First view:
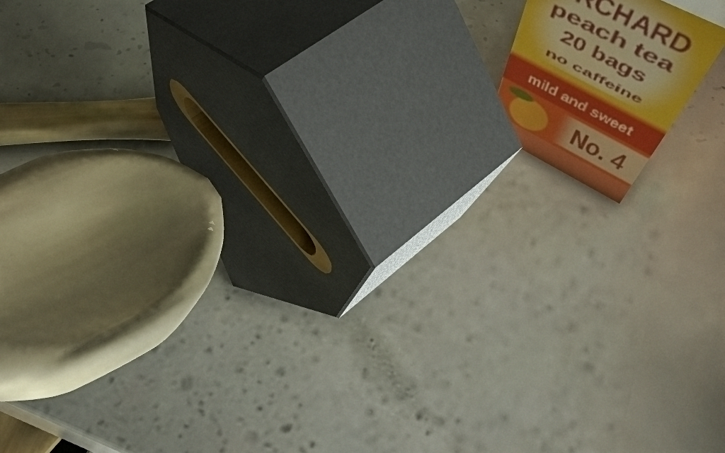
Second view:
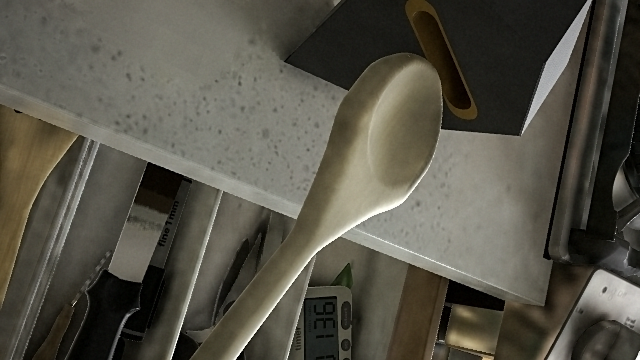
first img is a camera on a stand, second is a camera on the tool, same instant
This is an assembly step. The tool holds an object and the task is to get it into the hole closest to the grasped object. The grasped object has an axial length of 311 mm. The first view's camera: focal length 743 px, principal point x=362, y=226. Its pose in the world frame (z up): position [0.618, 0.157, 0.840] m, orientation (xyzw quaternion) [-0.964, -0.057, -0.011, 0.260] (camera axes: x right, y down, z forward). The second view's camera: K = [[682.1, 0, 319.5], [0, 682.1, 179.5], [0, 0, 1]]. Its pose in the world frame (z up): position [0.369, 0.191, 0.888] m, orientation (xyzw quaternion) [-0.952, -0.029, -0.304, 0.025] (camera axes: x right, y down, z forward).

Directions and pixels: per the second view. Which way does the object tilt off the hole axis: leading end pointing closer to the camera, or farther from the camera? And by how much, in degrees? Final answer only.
9° farther

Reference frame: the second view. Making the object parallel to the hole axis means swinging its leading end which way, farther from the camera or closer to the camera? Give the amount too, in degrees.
9° closer

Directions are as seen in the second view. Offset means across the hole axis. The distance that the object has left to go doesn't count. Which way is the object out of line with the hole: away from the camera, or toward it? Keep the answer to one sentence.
It is out of line toward the camera.

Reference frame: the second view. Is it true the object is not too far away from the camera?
Yes

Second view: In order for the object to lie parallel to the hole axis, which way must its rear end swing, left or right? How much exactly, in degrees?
0°

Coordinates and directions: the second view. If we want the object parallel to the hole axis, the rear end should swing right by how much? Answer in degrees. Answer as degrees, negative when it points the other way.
0
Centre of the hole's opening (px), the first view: x=248, y=176
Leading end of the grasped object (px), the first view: x=214, y=190
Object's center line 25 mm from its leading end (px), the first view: x=127, y=234
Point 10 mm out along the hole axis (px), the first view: x=218, y=196
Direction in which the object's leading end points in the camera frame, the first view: [0.76, -0.45, 0.47]
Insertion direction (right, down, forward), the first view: [0.73, -0.57, 0.37]
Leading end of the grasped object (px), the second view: x=433, y=74
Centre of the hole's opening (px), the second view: x=442, y=62
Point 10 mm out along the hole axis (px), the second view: x=431, y=77
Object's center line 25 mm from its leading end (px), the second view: x=407, y=108
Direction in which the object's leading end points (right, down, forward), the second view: [0.52, -0.65, 0.56]
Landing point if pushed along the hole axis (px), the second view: x=444, y=60
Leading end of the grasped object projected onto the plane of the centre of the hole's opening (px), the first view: x=245, y=169
